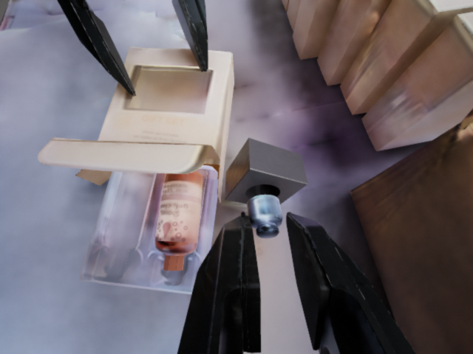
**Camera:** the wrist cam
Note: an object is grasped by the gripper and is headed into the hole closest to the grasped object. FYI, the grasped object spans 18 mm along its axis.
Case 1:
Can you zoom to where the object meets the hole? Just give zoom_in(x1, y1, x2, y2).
zoom_in(210, 160, 310, 260)
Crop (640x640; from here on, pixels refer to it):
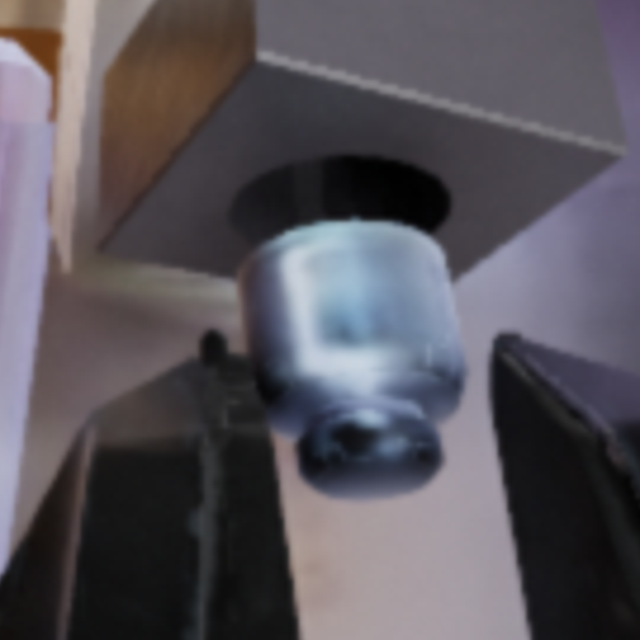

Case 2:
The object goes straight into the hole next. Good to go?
No. Tilt the object's rear end 4.0° left and 2.5° to the far side, pivoting on its leading end. Move the object 0.9 mm to the far side. Then slide it straight in.

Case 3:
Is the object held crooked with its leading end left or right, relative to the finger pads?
left

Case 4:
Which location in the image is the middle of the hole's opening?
(339, 211)

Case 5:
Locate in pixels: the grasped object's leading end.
(339, 272)

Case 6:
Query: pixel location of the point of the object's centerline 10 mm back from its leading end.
(356, 380)

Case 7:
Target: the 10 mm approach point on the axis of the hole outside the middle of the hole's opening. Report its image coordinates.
(347, 315)

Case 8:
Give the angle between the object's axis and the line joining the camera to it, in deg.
60.5

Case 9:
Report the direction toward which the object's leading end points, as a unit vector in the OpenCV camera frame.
[-0.06, -0.79, 0.61]

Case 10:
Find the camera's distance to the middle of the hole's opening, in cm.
11.6 cm

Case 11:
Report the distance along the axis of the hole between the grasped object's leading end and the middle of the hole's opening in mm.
6.4 mm

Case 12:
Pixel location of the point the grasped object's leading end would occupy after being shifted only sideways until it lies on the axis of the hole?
(344, 276)

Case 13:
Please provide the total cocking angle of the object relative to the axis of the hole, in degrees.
4.7
